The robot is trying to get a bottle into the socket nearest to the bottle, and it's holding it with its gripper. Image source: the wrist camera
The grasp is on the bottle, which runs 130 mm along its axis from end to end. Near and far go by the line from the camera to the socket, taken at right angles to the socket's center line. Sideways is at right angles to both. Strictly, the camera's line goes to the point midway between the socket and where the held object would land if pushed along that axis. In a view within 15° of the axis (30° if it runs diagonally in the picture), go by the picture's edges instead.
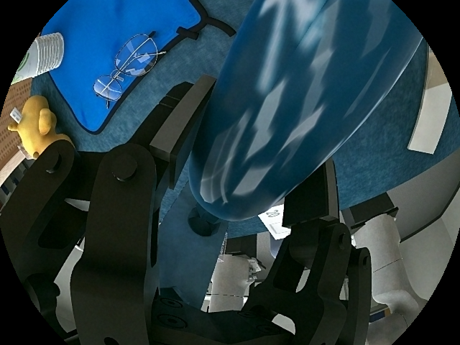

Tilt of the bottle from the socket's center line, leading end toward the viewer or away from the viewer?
Away
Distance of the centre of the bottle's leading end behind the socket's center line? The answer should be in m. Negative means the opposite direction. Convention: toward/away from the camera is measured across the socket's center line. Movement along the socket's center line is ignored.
0.0035
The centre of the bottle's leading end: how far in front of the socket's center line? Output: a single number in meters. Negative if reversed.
-0.0035
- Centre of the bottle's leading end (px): (212, 207)
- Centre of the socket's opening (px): (204, 220)
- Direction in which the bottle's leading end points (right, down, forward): [-0.37, 0.58, 0.72]
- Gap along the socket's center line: 0.0122 m
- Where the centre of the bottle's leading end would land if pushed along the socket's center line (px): (206, 216)
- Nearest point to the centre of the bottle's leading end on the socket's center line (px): (210, 211)
